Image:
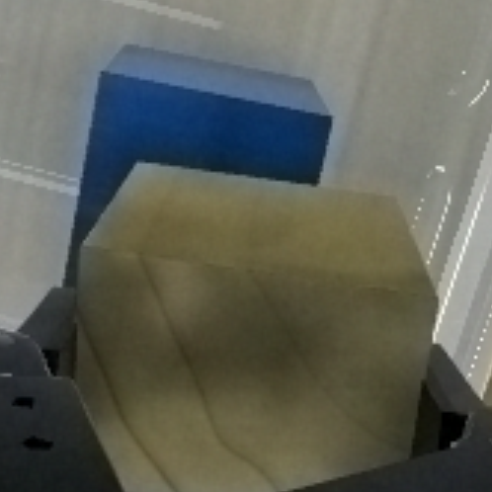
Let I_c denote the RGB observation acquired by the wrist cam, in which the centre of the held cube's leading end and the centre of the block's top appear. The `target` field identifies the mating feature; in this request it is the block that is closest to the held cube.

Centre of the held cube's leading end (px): (249, 305)
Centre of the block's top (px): (194, 206)
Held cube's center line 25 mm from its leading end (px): (243, 361)
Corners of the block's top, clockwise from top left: (99, 69), (335, 116), (285, 336), (59, 293)
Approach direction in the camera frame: [0.03, -0.19, 0.98]
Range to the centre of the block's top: 20.9 cm
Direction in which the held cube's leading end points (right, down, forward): [0.10, -0.18, 0.98]
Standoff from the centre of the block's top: 26.3 mm
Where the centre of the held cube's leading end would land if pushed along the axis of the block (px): (246, 258)

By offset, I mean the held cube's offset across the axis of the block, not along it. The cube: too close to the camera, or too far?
Too far

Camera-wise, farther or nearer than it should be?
Farther

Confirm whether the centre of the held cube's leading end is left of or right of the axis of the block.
Right

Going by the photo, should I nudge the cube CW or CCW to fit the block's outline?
Nudge it 4.4° CW.

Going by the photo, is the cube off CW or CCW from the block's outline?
It's off 4.4° CCW.

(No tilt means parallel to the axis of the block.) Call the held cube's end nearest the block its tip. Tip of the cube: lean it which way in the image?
Left

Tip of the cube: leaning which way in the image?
Right
